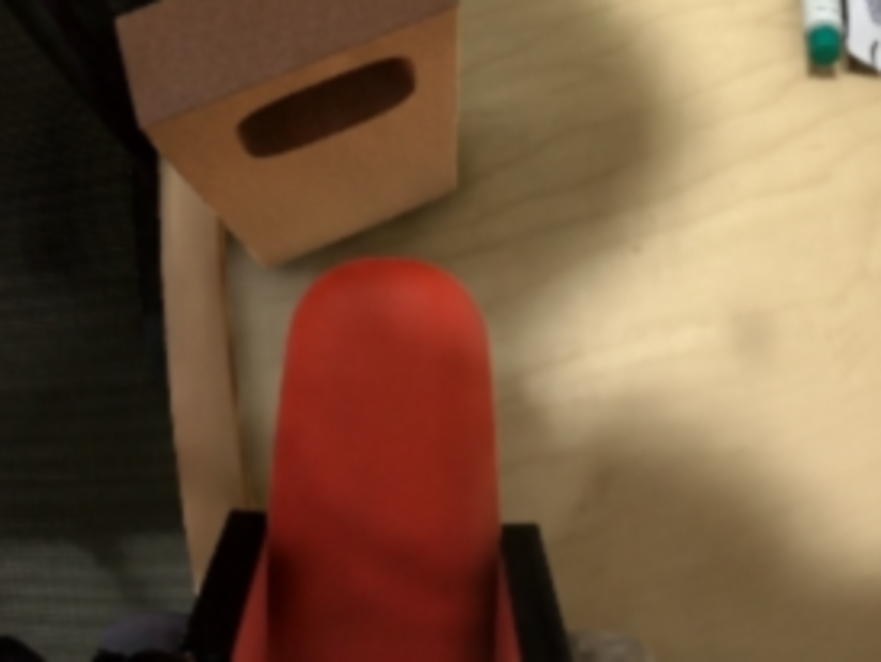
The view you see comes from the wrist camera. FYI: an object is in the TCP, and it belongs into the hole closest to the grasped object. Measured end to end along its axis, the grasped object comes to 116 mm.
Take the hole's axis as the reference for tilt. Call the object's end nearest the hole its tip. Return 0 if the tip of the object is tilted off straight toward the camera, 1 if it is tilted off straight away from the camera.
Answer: 0

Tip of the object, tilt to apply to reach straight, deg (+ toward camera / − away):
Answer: -8°

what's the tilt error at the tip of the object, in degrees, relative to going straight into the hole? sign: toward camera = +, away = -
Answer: +8°

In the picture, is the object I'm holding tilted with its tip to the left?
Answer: No

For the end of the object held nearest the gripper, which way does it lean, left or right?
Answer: left

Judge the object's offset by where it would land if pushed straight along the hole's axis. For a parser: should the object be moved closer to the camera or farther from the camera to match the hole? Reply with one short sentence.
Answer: It should be moved closer to the camera.
